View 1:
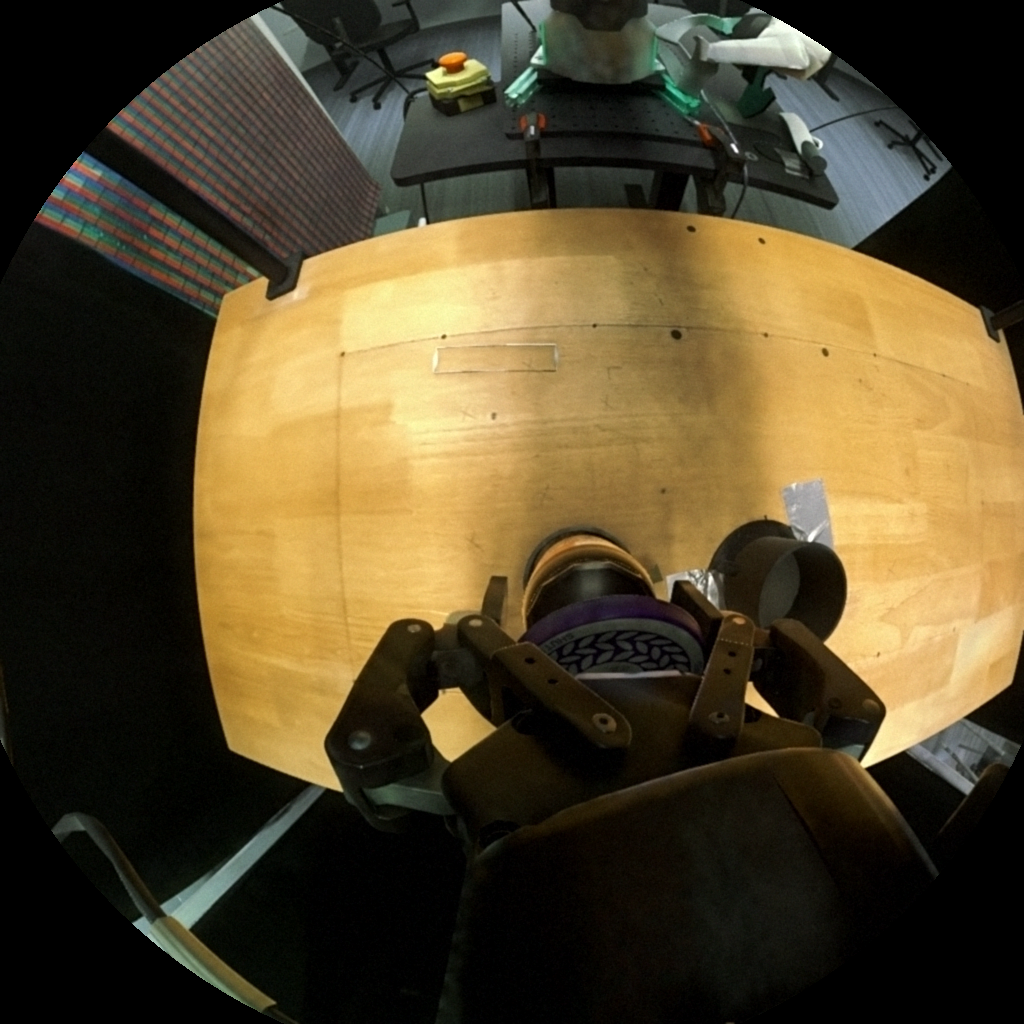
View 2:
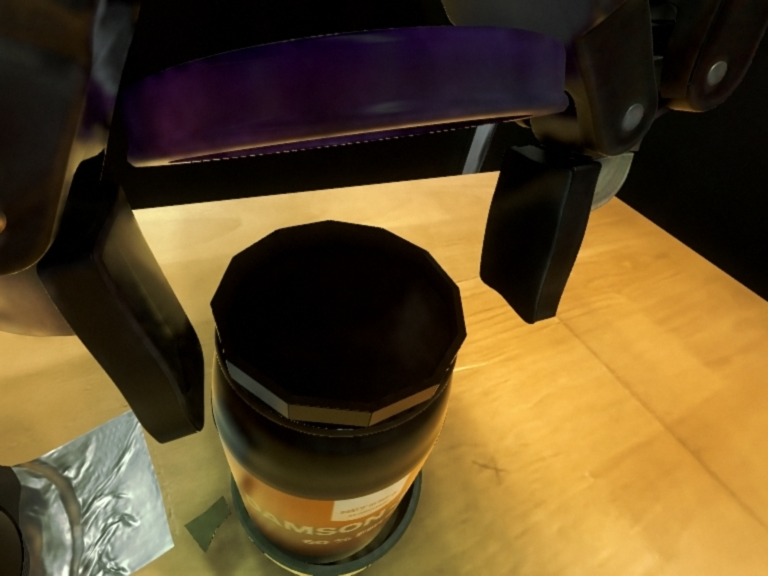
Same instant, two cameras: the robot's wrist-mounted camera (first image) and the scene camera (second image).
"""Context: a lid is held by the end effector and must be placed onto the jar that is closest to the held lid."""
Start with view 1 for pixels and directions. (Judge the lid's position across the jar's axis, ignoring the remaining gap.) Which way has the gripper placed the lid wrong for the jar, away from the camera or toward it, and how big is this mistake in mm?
Away from the camera, 2.4 mm.
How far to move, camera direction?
2.4 mm toward the camera.
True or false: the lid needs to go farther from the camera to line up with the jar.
False
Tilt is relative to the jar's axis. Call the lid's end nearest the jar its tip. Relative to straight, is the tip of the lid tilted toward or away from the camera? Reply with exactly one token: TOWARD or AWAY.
TOWARD
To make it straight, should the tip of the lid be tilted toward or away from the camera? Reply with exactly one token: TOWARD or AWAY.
AWAY
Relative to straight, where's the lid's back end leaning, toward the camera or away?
It's leaning away from the camera.
